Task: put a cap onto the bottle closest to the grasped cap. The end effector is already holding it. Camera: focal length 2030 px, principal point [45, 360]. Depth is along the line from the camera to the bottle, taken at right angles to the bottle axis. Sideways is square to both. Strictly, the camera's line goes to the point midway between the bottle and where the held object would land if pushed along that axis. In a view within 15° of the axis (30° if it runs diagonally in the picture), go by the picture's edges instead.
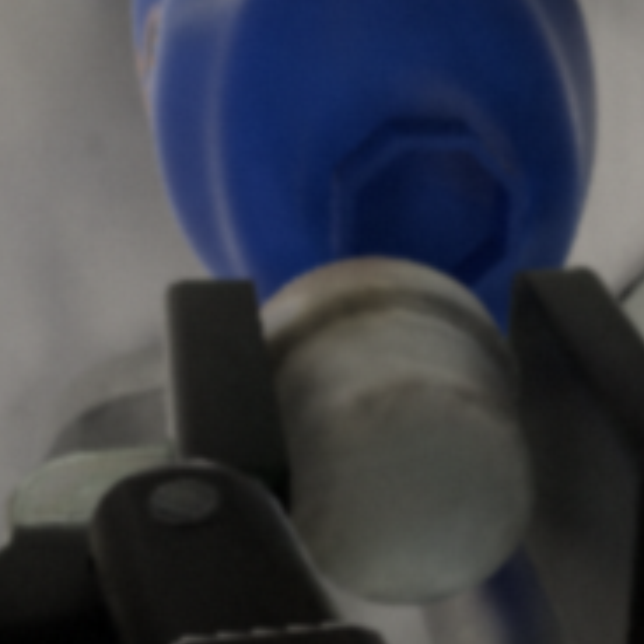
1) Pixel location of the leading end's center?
[366, 390]

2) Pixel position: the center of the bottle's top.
[431, 225]

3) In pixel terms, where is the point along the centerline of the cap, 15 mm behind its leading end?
[393, 455]

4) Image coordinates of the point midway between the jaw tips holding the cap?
[375, 380]

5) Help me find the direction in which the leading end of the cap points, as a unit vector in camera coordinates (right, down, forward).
[0.00, -0.34, 0.94]

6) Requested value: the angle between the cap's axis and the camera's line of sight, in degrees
22°

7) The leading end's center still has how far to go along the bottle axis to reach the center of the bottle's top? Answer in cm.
3.1 cm

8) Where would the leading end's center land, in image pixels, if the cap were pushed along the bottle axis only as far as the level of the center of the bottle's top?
[327, 279]

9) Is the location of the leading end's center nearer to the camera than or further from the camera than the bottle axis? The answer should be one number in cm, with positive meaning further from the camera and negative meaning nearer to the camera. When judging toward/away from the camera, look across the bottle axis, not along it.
0.1
